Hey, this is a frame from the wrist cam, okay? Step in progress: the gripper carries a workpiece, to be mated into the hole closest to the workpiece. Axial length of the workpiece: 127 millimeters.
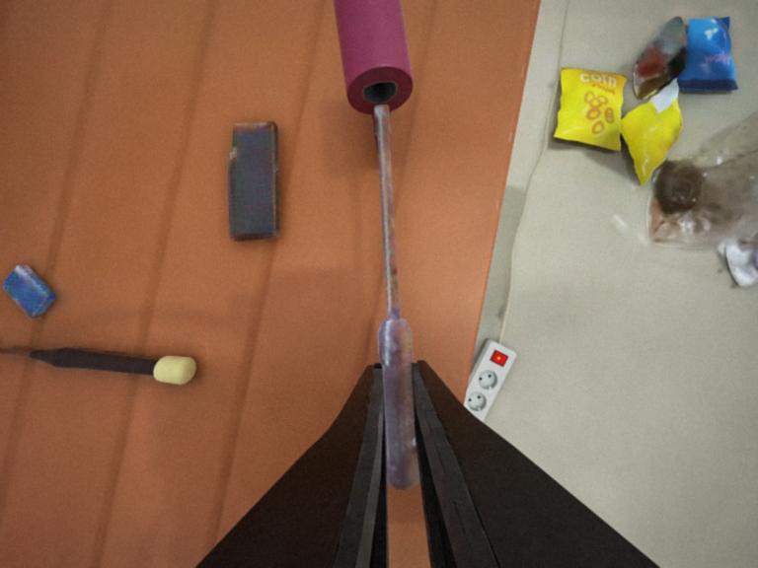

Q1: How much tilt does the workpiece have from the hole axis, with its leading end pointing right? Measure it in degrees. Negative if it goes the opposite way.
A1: +5
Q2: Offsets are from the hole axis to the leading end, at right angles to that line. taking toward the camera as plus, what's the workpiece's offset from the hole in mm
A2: -5.3 mm
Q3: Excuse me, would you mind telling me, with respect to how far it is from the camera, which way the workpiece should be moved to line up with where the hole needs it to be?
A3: Nearer the camera
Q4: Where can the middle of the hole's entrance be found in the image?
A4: (380, 93)
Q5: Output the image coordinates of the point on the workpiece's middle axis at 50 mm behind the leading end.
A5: (389, 252)
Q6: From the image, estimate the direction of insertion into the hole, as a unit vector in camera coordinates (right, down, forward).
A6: [-0.14, -0.99, 0.03]
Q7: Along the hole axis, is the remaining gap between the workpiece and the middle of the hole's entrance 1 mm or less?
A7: Yes
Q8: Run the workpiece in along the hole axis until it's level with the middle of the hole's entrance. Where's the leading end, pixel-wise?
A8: (381, 104)
